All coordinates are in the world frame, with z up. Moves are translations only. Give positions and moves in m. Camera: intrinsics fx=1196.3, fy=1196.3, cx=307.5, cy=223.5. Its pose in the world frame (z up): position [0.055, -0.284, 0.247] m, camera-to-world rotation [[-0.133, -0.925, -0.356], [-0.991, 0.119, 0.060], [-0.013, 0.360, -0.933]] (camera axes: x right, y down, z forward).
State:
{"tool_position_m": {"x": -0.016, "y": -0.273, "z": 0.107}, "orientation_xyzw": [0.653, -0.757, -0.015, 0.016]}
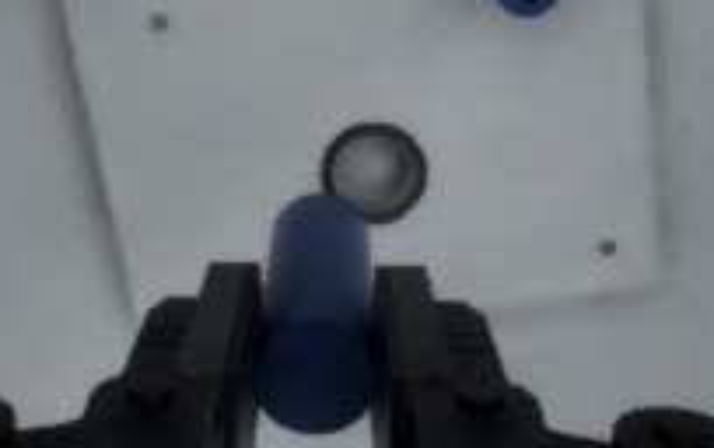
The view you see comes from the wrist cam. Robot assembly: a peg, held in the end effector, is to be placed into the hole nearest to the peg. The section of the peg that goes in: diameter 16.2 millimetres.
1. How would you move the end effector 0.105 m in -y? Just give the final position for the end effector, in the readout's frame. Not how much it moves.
{"x": -0.016, "y": -0.378, "z": 0.107}

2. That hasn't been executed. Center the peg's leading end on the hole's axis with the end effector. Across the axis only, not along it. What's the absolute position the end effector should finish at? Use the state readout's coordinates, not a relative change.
{"x": -0.023, "y": -0.283, "z": 0.107}
